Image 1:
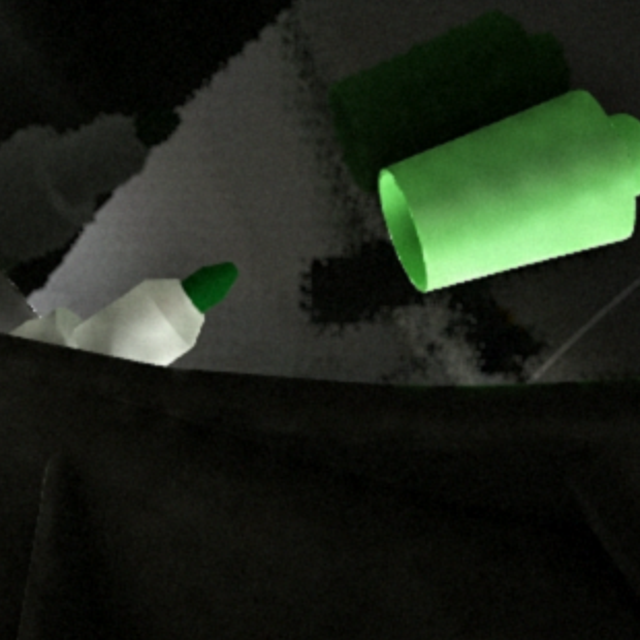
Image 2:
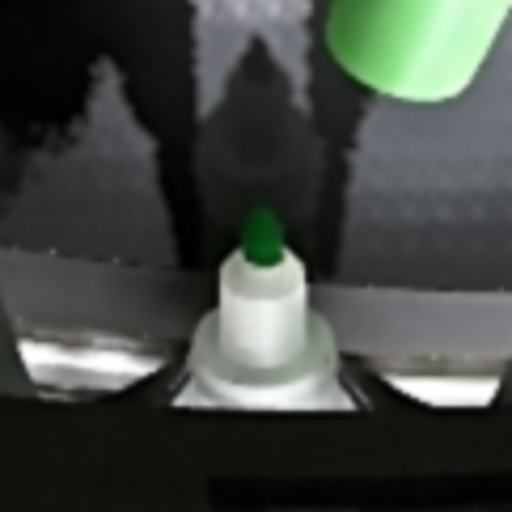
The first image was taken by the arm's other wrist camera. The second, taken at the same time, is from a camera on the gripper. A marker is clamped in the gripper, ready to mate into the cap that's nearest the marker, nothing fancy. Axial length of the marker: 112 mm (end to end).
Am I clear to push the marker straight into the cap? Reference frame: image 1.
No. Tilt the marker's back end 16.2° toward the top of the picture and 4.9° nearer to the camera, pivoting on its leading end. Shift the marker 2.2 mm toward the bottom of the picture and 10.5 mm further from the camera. Then slide it straight in.
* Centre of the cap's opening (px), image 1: [402, 230]
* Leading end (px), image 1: [235, 267]
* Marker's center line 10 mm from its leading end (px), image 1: [162, 318]
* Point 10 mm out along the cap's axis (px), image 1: [322, 258]
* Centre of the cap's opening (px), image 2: [399, 49]
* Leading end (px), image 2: [261, 210]
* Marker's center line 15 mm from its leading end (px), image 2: [262, 313]
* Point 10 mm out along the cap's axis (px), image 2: [370, 120]
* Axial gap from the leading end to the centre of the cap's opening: 20.4 mm
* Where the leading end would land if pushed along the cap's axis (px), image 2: [314, 69]
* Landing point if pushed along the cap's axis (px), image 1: [416, 205]
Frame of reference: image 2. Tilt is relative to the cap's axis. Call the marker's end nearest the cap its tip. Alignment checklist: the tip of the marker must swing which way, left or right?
right
